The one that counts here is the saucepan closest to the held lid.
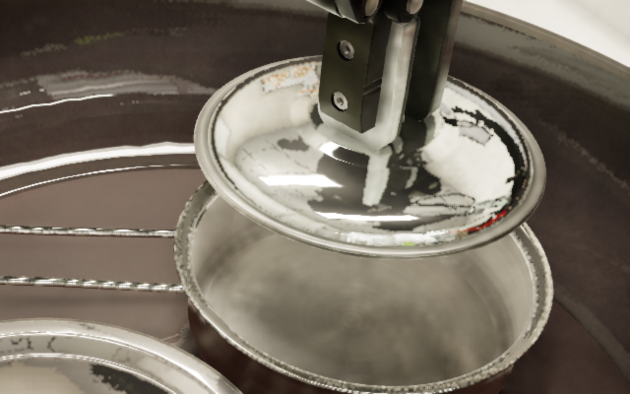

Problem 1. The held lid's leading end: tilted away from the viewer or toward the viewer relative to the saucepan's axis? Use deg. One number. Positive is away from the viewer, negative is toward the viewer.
-1
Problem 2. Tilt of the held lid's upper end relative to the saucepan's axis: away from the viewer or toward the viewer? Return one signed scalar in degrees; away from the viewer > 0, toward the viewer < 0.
+1
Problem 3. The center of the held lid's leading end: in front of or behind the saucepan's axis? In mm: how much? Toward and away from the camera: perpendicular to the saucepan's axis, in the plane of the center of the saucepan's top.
Behind, 26 mm
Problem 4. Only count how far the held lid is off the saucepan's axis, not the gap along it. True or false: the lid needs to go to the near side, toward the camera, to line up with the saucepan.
True
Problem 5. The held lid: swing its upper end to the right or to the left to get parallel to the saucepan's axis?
Right
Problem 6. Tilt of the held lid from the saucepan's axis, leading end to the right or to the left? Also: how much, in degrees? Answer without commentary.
Right, 2°
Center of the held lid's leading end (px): (370, 151)
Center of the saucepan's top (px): (365, 252)
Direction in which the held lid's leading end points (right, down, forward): [-0.10, 0.80, 0.59]
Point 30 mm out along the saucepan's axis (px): (383, 159)
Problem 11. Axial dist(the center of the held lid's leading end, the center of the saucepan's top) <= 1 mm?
No
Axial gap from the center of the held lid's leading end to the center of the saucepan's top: 13 mm
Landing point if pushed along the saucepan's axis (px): (362, 190)
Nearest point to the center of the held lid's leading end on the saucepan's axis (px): (373, 212)
